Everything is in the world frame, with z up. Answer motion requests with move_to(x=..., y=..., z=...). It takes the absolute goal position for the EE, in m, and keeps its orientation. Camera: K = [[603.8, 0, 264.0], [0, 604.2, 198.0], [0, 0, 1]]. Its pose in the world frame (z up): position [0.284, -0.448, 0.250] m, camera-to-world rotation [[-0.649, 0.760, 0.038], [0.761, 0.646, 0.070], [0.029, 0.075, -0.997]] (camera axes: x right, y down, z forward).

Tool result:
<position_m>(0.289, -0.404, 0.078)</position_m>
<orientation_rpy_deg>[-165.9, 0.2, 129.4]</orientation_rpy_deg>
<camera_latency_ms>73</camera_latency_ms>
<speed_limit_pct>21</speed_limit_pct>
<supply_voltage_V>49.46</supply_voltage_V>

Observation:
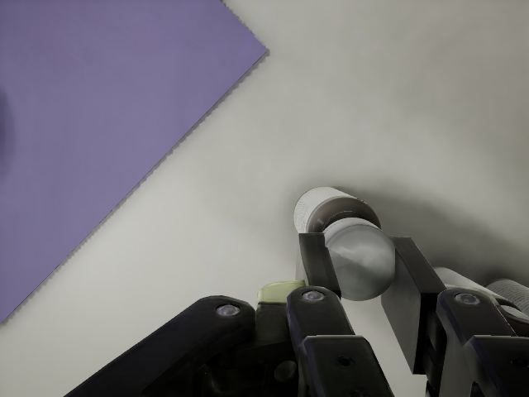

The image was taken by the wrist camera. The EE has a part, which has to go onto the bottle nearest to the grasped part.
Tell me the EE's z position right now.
0.078 m
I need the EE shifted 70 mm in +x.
move_to(x=0.359, y=-0.404, z=0.078)
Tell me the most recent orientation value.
[-165.9, 0.2, 129.4]
